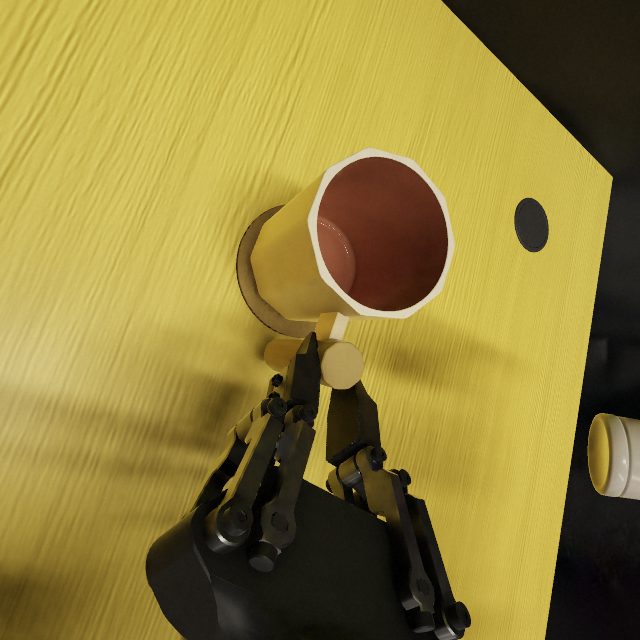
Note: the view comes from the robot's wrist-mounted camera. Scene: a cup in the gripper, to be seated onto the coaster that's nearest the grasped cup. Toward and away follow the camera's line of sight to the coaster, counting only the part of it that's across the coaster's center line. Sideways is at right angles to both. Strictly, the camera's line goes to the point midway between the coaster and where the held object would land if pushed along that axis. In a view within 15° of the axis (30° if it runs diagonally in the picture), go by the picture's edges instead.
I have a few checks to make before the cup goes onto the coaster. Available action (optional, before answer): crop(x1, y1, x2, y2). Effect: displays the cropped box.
crop(170, 110, 520, 460)
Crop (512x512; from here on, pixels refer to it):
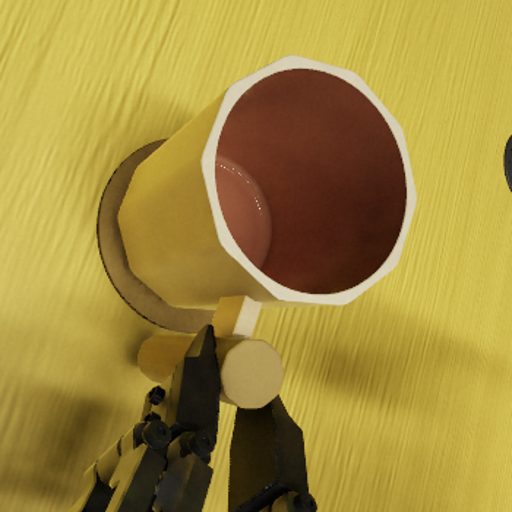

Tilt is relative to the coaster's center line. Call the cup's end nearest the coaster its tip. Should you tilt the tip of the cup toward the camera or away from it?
toward

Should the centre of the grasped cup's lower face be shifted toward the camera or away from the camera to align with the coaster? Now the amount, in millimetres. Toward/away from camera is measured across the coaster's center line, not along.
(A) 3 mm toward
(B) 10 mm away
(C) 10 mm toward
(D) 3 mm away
D

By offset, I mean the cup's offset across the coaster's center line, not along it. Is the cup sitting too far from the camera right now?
No
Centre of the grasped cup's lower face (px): (200, 227)
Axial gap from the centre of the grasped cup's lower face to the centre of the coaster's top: 15 mm
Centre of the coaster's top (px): (193, 235)
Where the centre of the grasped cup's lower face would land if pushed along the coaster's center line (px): (186, 232)
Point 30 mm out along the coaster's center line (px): (222, 225)

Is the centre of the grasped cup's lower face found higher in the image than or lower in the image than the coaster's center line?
Higher
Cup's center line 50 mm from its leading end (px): (246, 209)
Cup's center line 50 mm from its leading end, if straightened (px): (256, 207)
